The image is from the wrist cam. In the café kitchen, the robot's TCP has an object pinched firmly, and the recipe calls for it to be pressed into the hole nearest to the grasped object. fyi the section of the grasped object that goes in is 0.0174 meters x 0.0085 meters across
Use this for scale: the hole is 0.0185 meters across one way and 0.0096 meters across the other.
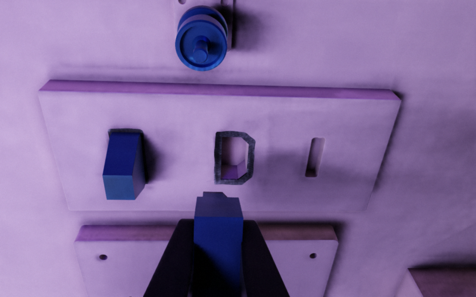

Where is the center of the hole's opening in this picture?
(234, 159)

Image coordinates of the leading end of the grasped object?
(216, 219)

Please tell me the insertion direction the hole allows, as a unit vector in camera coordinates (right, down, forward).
[-0.05, -0.54, 0.84]

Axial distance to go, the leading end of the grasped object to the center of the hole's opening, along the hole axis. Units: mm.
24.2 mm

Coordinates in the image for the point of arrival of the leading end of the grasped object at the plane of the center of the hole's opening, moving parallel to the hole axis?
(216, 172)

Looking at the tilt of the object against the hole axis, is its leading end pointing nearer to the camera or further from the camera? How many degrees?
Further, 23 degrees

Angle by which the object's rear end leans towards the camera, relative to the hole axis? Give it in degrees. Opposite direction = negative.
23

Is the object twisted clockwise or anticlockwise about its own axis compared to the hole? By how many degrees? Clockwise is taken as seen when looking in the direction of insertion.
Clockwise, 1 degree

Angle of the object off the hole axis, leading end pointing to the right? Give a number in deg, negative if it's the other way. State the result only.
-1

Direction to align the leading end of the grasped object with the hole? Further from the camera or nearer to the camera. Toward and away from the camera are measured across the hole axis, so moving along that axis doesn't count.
Nearer

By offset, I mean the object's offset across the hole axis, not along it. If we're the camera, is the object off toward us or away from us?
away from us
